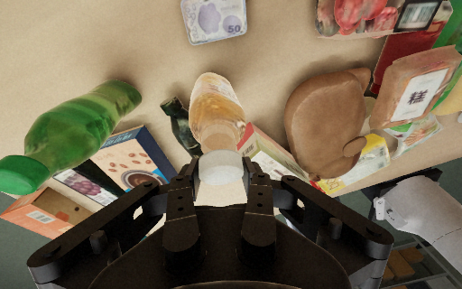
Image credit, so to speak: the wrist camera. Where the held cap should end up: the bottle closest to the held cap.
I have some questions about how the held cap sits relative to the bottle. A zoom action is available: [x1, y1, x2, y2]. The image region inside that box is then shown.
[160, 90, 260, 190]
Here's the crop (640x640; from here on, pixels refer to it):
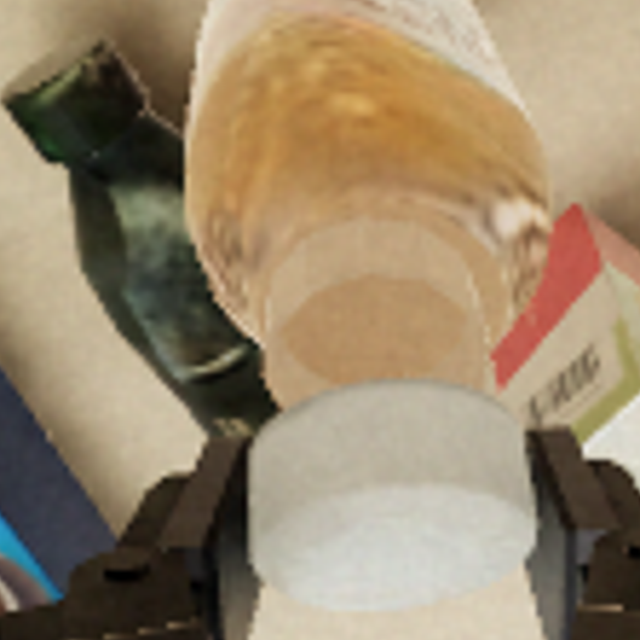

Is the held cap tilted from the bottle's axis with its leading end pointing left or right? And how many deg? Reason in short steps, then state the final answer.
Leading end at (387, 449)
10 mm back along its center line: (392, 513)
If it were straight, that would be at (390, 497)
The difference has a component of 0.7 px right
At about 7.31 px/mm, that's 0.7 / 7.31 = 0.1 mm
Its back end leans asin(0.1 / 10) = 1° that way, so its leading end points left
Final answer: Left, 1°

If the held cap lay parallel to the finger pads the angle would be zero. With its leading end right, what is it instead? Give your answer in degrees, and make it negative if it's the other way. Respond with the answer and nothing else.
-4

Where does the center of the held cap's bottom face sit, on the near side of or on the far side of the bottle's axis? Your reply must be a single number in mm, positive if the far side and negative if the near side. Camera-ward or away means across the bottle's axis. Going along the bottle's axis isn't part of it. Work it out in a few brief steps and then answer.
Leading end at (387, 449), bottle at (377, 364)
Gap along the axis ≈ 9.0 mm
Pushed straight on, it lands at (383, 409)
Its miss has a component of 45.9 px to the far side
Scale that way ≈ 5.41 px/mm
Offset = 45.9 / 5.41 = 8.5 mm
Final answer: 8.5

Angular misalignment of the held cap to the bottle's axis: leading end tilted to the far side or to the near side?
Near side

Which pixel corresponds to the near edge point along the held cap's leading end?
(381, 375)

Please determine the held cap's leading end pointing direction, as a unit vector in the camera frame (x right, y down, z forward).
[-0.12, -0.83, 0.55]
